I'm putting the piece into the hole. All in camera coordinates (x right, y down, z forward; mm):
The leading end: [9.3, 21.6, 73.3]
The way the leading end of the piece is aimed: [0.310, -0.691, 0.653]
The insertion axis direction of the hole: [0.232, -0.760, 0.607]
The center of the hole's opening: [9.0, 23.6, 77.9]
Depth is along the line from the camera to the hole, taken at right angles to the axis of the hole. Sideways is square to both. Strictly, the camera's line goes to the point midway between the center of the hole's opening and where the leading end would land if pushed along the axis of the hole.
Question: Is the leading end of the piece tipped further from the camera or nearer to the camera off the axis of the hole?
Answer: further
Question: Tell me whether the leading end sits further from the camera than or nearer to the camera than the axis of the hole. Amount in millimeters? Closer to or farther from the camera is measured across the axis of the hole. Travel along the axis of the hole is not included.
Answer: nearer, 5 mm
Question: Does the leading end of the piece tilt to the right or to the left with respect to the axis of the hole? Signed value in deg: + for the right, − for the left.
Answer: 5
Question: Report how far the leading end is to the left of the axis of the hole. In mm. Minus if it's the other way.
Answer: -1
